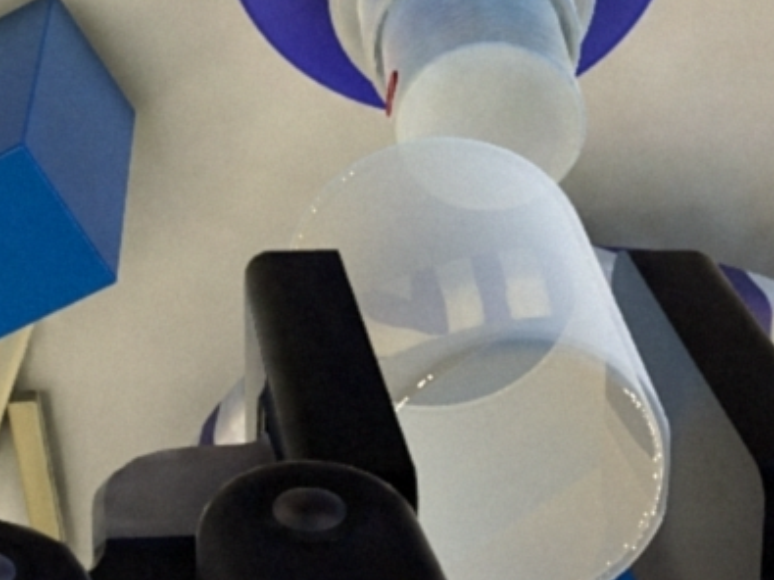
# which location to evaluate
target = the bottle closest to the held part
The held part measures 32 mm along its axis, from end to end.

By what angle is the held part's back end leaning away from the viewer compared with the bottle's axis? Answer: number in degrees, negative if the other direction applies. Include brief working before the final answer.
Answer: If it were straight, the held part would be seen about 31° from end-on
It's seen about 27° from end-on
Its back end leans 31 - 27 = 4° toward the viewer, so its leading end points away from the viewer
So: -4
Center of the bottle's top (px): (489, 130)
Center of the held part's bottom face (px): (436, 277)
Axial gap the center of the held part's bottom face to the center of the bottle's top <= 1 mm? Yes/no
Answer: No
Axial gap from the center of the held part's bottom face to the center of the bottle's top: 24.7 mm
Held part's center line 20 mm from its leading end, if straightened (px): (454, 422)
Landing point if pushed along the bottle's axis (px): (418, 134)
